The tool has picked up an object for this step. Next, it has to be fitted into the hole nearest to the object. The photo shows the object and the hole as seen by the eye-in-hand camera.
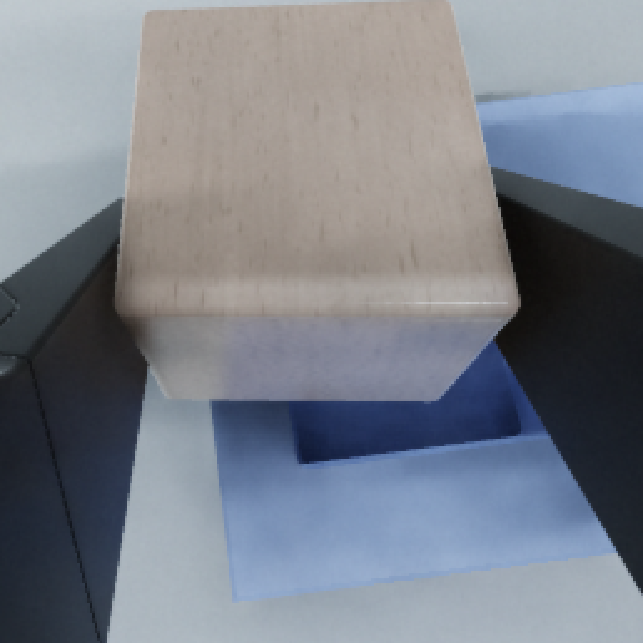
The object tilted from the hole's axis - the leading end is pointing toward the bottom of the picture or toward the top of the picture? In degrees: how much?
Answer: down, 9°
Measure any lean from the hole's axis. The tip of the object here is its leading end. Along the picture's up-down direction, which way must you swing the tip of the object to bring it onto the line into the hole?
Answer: Upward
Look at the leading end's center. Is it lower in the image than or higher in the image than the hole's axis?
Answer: higher
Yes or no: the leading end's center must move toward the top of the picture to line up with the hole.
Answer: no
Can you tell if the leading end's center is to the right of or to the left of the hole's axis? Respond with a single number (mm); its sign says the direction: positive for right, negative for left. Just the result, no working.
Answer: -21.7
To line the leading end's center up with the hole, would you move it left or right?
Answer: right
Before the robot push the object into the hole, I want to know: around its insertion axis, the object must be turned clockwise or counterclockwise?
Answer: Counterclockwise
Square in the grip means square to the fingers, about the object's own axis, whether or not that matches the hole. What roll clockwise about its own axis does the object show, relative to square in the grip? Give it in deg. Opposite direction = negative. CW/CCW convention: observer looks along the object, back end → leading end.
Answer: 6
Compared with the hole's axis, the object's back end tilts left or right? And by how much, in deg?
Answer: left, 1°
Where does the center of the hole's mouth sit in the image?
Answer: [404, 306]
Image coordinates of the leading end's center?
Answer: [293, 268]
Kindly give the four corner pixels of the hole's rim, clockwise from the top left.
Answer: [255, 197], [495, 166], [579, 434], [298, 470]
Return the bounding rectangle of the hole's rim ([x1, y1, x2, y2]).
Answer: [255, 166, 579, 470]
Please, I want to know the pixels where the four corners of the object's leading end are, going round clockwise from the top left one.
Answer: [176, 160], [403, 156], [441, 403], [163, 401]
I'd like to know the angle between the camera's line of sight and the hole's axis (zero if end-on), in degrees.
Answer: 16°
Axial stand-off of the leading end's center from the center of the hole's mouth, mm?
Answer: 12.4 mm
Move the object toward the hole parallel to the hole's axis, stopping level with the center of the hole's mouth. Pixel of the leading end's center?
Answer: [289, 282]
